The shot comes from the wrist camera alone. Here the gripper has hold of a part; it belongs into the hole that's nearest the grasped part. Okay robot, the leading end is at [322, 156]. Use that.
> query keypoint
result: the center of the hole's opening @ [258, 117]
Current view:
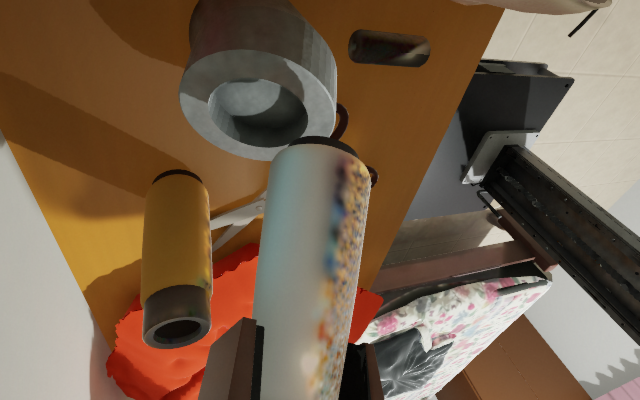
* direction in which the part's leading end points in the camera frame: [0.12, -0.90, 0.42]
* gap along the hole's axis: 21.3 mm
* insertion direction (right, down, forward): [0.04, -0.87, 0.49]

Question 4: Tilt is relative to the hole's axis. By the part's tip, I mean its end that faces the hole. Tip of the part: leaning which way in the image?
Right

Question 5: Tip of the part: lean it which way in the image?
Left
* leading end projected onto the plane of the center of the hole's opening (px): [324, 119]

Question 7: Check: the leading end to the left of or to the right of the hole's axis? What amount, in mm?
right, 30.3 mm

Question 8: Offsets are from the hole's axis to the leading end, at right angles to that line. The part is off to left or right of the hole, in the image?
Right
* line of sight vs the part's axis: 58°
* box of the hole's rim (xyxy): [208, 77, 308, 147]
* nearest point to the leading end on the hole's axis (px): [252, 154]
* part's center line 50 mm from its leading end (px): [306, 270]

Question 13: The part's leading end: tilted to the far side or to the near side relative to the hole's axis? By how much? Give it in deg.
near side, 5°

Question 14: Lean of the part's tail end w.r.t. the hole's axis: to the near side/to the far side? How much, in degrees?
far side, 5°
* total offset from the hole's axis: 30.6 mm
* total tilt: 6°
